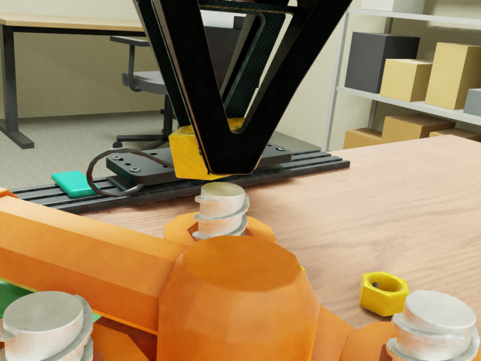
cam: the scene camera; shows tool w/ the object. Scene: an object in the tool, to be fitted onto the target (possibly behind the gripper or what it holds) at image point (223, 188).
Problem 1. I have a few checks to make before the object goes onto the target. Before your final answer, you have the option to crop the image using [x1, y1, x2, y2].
[150, 100, 290, 240]
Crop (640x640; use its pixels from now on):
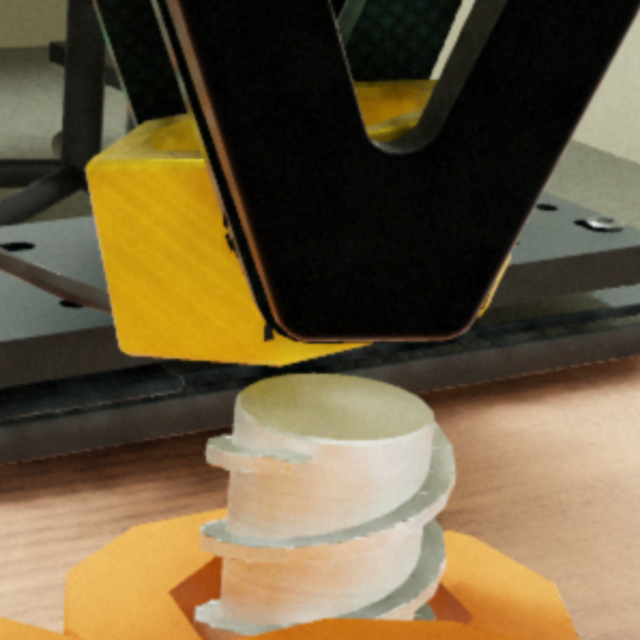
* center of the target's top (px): [335, 405]
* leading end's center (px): [321, 309]
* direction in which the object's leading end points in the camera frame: [0.15, 0.95, 0.26]
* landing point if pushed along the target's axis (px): [316, 376]
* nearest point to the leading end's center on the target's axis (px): [341, 336]
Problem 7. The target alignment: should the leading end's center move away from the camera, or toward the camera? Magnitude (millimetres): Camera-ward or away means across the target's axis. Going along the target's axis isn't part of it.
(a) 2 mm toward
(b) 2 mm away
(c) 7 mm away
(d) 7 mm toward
d
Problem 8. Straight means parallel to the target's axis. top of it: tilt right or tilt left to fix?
right
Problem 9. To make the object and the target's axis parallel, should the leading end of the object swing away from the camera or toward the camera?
away
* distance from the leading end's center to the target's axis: 7 mm
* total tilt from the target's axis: 14.2 degrees
